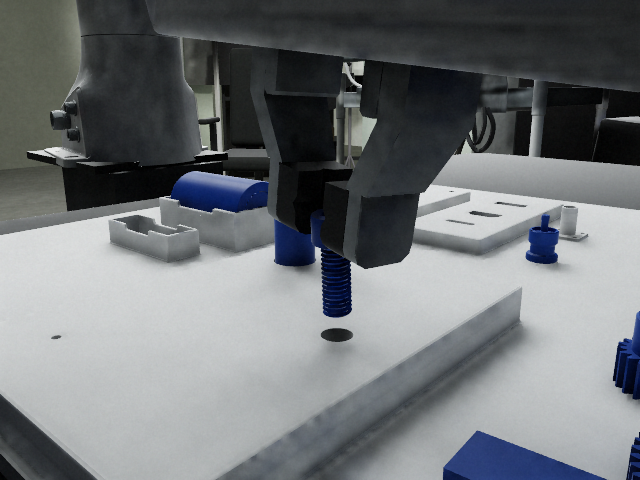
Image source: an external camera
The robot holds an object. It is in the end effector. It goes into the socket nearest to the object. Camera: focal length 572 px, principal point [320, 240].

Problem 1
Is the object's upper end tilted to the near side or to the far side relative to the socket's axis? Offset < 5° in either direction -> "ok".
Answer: ok

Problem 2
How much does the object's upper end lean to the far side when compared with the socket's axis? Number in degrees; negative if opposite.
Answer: -3

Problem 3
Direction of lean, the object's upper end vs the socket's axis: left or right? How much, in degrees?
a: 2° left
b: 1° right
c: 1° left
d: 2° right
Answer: a

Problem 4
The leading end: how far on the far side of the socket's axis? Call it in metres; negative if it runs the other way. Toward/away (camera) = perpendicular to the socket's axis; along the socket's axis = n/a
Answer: -0.0006

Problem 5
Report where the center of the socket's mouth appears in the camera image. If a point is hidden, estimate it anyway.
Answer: [337, 334]

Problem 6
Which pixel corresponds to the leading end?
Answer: [337, 311]

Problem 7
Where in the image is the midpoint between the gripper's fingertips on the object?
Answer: [332, 243]

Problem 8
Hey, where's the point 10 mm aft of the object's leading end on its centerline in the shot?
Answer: [336, 278]

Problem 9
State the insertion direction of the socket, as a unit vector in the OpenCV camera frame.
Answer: [0.00, 0.97, 0.26]

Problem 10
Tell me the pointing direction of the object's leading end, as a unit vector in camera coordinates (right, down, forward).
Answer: [0.04, 0.95, 0.31]

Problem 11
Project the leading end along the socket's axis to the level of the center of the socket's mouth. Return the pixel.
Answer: [337, 335]
